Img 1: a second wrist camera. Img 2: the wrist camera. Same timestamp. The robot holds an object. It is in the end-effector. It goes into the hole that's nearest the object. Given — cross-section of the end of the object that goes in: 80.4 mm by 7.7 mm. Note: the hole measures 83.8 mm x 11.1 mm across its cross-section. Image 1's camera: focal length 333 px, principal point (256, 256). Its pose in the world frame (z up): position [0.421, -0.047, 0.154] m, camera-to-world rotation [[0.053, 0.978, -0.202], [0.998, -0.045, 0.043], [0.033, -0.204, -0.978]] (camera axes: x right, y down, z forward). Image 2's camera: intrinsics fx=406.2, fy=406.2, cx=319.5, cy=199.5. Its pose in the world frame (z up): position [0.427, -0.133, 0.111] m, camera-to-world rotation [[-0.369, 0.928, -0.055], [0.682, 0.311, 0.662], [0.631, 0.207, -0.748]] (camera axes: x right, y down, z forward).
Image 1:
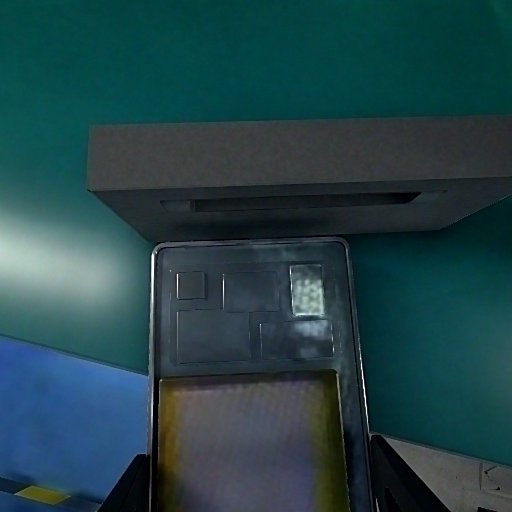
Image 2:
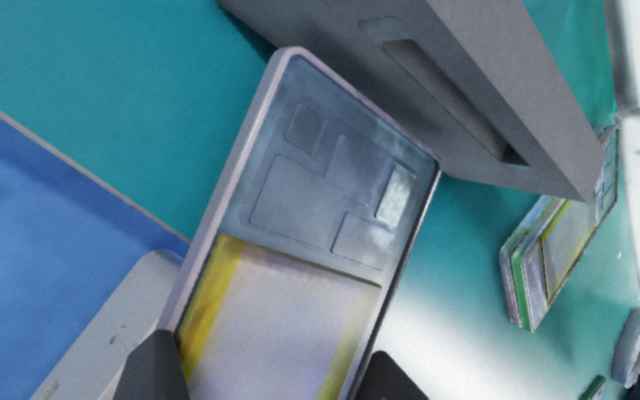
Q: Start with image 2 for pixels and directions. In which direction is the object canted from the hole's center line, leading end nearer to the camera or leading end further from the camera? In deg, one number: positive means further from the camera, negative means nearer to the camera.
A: 1
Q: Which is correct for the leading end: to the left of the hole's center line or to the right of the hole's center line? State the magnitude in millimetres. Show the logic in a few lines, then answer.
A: Leading end at (377, 111), hole at (468, 115)
Gap along the axis ≈ 8.9 mm
Pushed straight in, it lands at (387, 85)
Its miss has a component of 86.2 px to the left
Scale that way ≈ 3.18 px/mm
Offset = 86.2 / 3.18 = 27.1 mm
Final answer: 27.1 mm left
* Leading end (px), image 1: (251, 240)
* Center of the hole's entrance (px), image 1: (303, 202)
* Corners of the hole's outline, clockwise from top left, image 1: (185, 200), (423, 192), (408, 203), (190, 211)
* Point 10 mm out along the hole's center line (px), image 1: (306, 228)
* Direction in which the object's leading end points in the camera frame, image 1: [-0.04, -0.98, 0.21]
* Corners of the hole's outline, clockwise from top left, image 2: (377, 42), (412, 38), (530, 166), (501, 162)
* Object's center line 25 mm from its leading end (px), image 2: (348, 183)
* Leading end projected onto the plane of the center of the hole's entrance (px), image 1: (250, 220)
